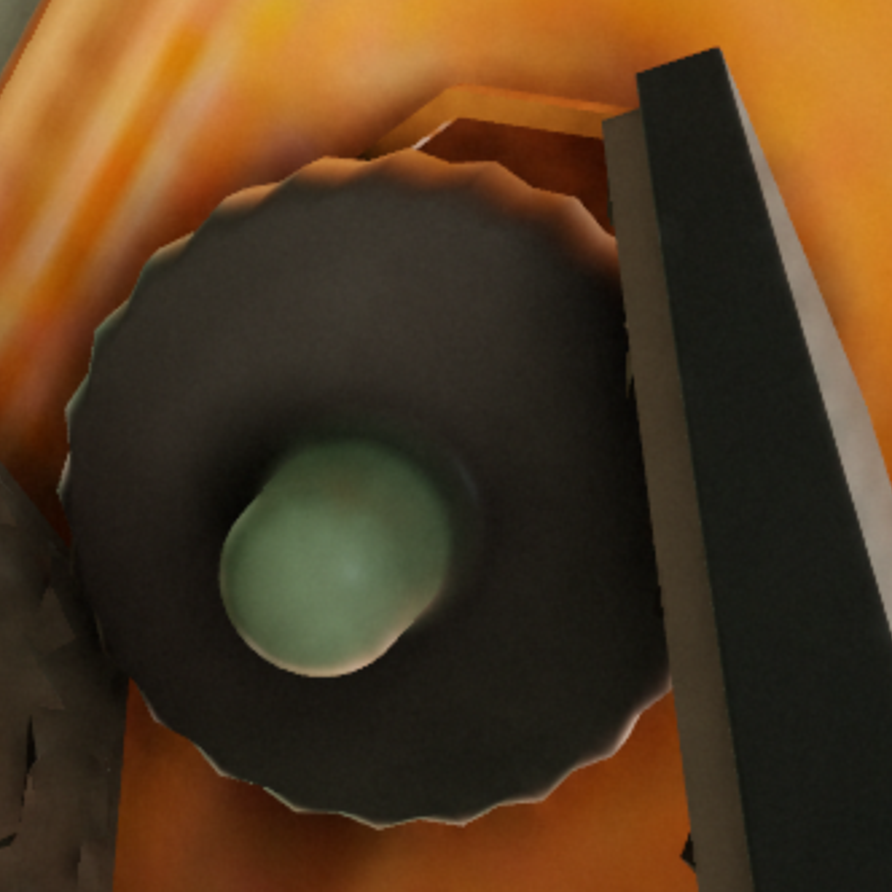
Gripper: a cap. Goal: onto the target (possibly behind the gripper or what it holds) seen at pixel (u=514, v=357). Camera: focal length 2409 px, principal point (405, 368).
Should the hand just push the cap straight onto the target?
Not yet. Tilt the cap's tail end 3 degrees right, pivoting on its leading end. Shift the cap 5.2 mm right and 6.0 mm toward the top of the picture. Then guide it straight on.
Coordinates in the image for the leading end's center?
(412, 471)
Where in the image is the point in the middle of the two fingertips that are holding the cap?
(341, 397)
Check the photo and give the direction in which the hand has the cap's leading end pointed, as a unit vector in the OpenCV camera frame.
[0.21, -0.19, 0.96]
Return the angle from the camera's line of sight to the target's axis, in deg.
12 degrees
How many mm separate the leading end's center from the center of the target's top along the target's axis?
Unclear when looking along the axis: probably 0 to 13 mm. A side view would help.
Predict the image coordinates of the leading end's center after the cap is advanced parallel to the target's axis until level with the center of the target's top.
(421, 460)
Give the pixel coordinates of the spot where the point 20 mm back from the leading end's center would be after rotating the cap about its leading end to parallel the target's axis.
(344, 559)
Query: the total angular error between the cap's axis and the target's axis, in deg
3 degrees
